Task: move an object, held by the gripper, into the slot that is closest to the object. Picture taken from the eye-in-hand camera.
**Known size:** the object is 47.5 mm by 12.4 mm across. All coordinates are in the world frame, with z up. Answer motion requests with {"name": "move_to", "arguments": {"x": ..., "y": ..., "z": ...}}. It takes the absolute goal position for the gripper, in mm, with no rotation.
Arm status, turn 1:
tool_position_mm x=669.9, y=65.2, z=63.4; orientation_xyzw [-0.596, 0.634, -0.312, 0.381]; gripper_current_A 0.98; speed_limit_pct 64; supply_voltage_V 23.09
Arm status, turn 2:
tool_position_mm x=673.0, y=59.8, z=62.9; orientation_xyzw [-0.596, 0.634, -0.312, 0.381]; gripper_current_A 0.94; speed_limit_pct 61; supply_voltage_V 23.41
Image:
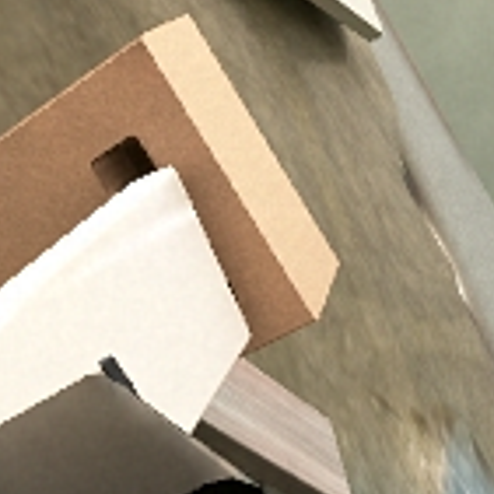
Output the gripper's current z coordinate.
62.9
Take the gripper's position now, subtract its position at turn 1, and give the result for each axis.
x=3.1, y=-5.4, z=-0.5
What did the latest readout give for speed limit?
61%
